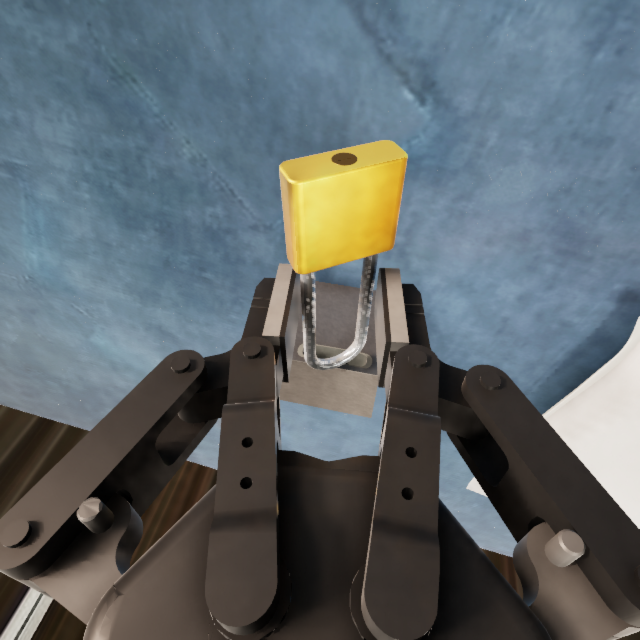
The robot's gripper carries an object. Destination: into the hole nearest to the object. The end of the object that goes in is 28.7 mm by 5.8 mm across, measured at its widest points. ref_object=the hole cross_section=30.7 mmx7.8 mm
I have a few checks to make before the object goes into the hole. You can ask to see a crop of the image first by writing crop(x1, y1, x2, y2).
crop(190, 200, 510, 520)
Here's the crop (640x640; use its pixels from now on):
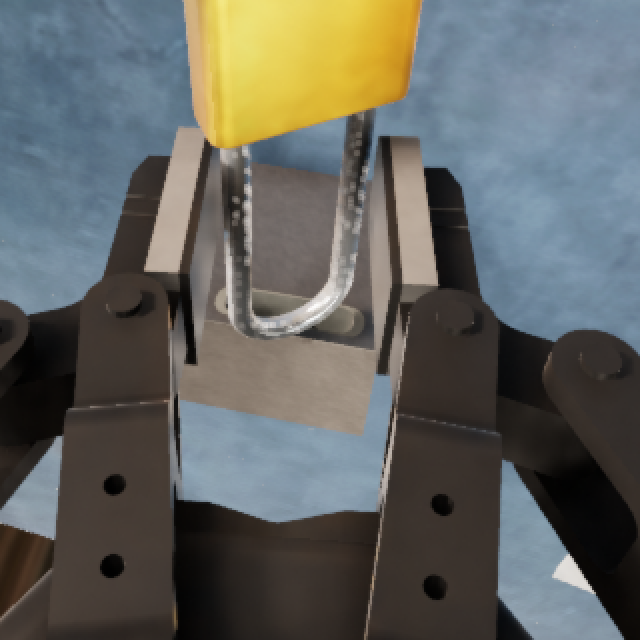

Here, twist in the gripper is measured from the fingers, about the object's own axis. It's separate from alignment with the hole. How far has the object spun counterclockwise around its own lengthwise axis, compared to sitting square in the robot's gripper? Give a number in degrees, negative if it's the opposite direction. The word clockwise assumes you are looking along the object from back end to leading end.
26
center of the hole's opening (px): (289, 310)
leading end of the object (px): (289, 330)

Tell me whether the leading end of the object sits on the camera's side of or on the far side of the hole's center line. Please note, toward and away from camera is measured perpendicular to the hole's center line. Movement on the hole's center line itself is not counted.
camera's side

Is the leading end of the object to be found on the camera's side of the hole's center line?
yes

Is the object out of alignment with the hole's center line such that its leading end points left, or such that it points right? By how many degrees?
right, 1°
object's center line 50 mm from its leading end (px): (293, 171)

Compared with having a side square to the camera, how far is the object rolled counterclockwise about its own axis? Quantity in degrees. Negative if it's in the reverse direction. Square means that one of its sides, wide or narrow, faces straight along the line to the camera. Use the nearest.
25
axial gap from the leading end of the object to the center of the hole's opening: 2.3 mm
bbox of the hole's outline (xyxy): [225, 289, 353, 332]
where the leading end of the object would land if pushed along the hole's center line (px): (289, 336)
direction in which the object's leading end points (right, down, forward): [0.01, 0.66, 0.75]

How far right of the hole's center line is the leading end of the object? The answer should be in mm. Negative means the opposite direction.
0.4

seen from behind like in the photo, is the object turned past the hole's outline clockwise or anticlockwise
anticlockwise

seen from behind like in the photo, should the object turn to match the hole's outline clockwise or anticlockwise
clockwise
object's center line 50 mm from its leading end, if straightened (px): (299, 169)
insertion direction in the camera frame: [-0.01, 0.67, 0.74]
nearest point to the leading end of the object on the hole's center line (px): (289, 304)
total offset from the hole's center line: 7.7 mm
